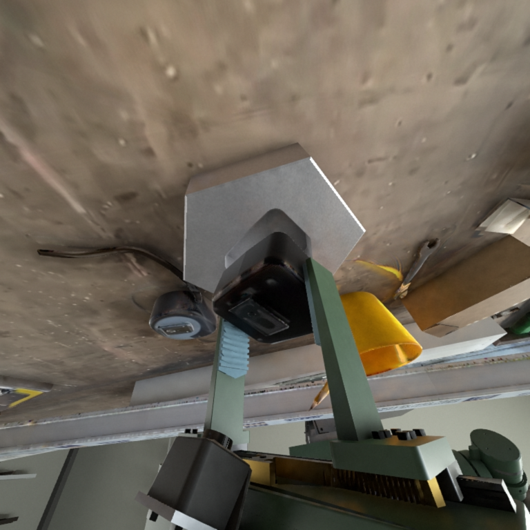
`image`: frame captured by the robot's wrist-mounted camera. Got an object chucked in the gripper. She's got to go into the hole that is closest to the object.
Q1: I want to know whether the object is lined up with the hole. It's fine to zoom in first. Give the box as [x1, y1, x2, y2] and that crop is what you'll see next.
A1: [150, 140, 380, 370]
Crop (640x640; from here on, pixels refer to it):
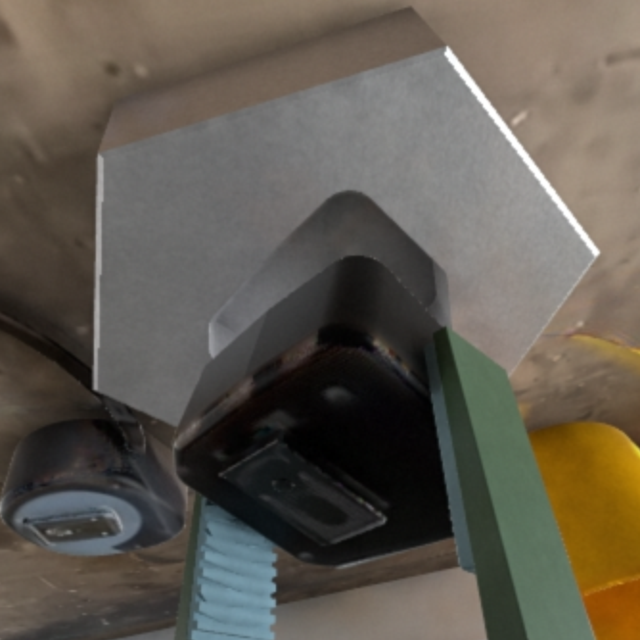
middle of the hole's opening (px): (337, 325)
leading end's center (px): (345, 396)
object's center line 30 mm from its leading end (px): (329, 489)
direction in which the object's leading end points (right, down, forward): [0.16, -0.67, 0.73]
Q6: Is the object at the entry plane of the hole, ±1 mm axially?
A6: no
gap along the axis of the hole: 35 mm
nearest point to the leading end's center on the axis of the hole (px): (355, 407)
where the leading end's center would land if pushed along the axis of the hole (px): (328, 313)
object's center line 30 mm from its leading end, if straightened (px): (365, 492)
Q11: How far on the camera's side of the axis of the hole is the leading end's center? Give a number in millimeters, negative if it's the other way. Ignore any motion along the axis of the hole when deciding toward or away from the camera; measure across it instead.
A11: 6
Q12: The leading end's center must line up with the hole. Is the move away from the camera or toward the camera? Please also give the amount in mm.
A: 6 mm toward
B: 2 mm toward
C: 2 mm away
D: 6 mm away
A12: D
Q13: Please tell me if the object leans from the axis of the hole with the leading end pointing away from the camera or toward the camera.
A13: away
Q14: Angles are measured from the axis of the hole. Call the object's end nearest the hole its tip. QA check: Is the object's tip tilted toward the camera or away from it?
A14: The tip is tilted 4.9° away from the camera.
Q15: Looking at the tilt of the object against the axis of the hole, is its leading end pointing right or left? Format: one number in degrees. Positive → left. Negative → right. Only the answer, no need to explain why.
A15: -15.7
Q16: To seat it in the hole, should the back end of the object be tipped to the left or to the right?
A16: right
